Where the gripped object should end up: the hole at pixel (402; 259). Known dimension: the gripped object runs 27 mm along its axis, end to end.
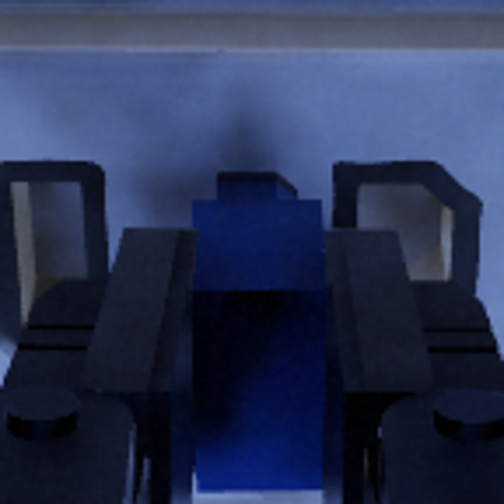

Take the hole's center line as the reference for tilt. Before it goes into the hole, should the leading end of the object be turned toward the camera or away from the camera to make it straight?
toward

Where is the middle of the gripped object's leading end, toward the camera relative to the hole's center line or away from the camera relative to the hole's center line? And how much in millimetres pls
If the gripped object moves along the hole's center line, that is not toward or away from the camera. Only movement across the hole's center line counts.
toward, 4.6 mm

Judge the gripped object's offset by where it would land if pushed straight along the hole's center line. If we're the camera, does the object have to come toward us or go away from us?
away from us

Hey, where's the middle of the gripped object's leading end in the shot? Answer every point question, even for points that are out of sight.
(258, 244)

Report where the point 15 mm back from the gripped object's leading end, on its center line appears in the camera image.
(258, 322)

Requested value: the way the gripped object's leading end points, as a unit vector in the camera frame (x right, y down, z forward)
[-0.02, -0.40, 0.92]

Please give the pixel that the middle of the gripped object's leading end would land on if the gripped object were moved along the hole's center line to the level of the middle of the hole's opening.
(259, 227)

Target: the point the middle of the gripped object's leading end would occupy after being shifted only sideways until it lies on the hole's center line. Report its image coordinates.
(403, 277)

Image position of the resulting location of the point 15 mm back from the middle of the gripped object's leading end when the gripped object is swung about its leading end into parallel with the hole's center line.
(255, 333)
